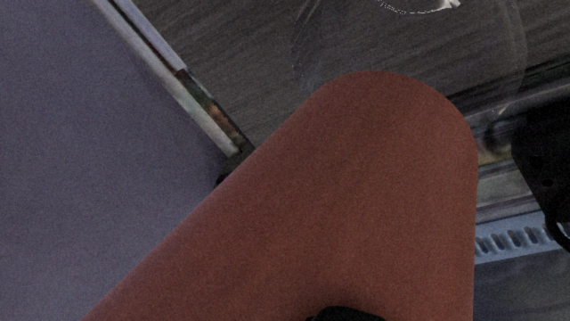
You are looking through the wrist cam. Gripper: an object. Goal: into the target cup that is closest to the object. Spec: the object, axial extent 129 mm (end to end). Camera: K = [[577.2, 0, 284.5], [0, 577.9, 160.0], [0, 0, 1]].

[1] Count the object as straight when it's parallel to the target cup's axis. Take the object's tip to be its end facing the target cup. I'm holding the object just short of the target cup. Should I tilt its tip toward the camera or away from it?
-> Toward the camera.
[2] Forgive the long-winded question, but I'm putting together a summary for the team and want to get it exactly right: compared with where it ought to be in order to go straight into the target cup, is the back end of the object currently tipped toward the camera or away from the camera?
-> Toward
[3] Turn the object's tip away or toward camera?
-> toward
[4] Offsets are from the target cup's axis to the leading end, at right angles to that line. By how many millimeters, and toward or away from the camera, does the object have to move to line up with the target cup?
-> 10.7 mm toward the camera.
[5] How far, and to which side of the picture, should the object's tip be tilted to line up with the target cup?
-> 9° to the left
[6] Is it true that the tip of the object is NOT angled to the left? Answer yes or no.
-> yes
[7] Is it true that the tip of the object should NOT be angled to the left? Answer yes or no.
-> no
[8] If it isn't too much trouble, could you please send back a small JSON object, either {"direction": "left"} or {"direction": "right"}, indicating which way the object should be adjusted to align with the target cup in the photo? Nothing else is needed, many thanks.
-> {"direction": "right"}
